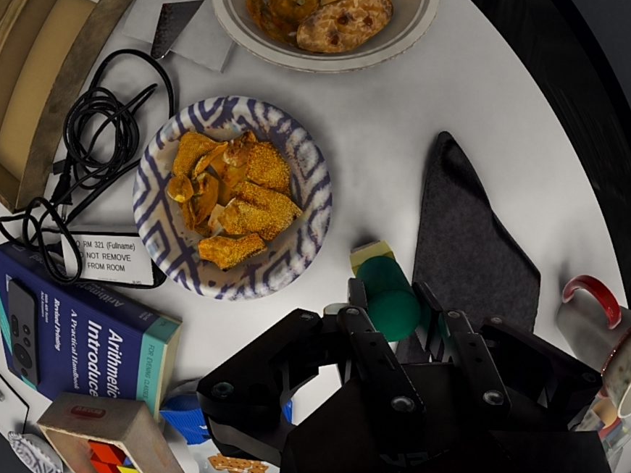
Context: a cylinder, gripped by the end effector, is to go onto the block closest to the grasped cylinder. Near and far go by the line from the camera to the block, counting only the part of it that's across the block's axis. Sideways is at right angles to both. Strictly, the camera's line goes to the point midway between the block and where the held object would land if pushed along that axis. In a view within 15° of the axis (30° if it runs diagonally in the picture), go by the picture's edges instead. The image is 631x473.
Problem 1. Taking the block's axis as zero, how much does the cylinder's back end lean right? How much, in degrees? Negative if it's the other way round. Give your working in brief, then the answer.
Leading end at (379, 277)
50 mm back along its center line: (391, 314)
If it were straight, that would be at (397, 312)
The difference has a component of 6.5 px left
At about 1.99 px/mm, that's 6.5 / 1.99 = 3.3 mm
Its back end leans asin(3.3 / 50) = 4° that way, so its leading end points right
=> -4

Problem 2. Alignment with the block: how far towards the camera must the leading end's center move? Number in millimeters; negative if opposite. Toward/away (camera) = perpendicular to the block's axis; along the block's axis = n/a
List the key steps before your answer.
Leading end at (379, 277), block at (379, 278)
Gap along the axis ≈ 7.0 mm
Pushed straight on, it lands at (377, 273)
Its miss has a component of 4.9 px towards the camera
Scale that way ≈ 1.37 px/mm
Offset = 4.9 / 1.37 = 3.6 mm
=> -3.6
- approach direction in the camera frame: [-0.05, -0.31, 0.95]
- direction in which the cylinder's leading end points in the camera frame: [0.01, -0.33, 0.94]
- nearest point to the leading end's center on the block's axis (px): (381, 281)
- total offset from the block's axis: 3.6 mm
